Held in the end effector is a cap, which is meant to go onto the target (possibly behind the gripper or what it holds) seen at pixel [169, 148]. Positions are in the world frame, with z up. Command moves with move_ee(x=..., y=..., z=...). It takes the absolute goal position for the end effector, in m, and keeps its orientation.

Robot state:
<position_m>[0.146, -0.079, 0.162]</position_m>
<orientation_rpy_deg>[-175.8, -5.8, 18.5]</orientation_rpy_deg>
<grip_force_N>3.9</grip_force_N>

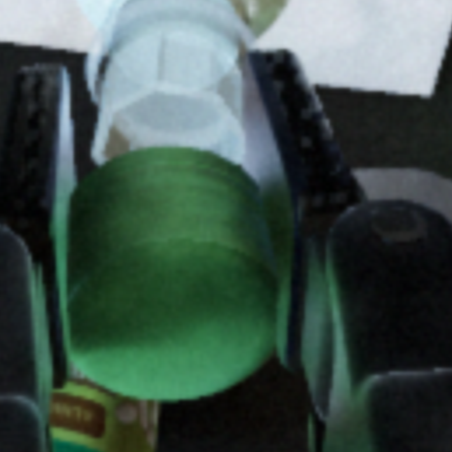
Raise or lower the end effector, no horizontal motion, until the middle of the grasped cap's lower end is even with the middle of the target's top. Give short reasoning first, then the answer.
Now at [0.146, -0.079, 0.162]
Move by [0.000, 0.000, -0.013]
x: 0.146 + 0.000 = 0.146
y: -0.079 + 0.000 = -0.079
z: 0.162 - 0.013 = 0.149
So: move_ee(x=0.146, y=-0.079, z=0.149)
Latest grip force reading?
3.9 N
